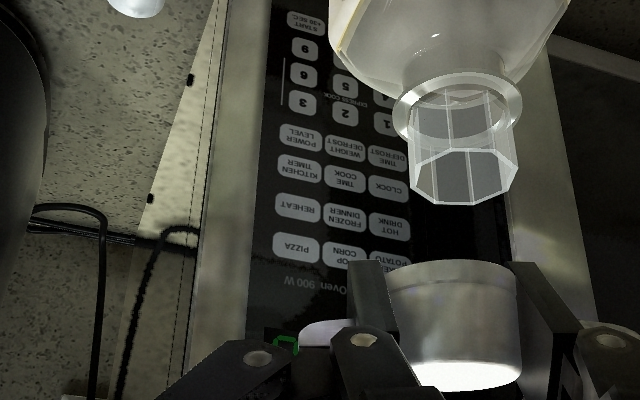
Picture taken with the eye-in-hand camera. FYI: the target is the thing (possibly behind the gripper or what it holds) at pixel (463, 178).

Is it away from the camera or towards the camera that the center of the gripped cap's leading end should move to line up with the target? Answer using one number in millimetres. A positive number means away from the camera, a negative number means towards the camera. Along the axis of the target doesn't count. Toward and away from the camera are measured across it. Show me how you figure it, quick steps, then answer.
Leading end at [444, 283], target at [463, 178]
Gap along the axis ≈ 26.9 mm
Pushed straight on, it lands at [436, 184]
Its miss has a component of 3.8 px away from the camera
Scale that way ≈ 2.2 px/mm
Offset = 3.8 / 2.2 = 1.7 mm
So: -1.7

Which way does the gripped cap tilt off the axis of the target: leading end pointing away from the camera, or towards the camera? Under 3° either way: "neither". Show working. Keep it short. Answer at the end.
If it were straight, the gripped cap would be seen about 65° from end-on
It's seen about 71° from end-on
Its rear end leans 71 - 65 = 6° away from the camera, so its leading end points towards the camera
So: towards
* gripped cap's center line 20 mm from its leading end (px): [450, 371]
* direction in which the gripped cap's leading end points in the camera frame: [0.00, -0.90, 0.44]
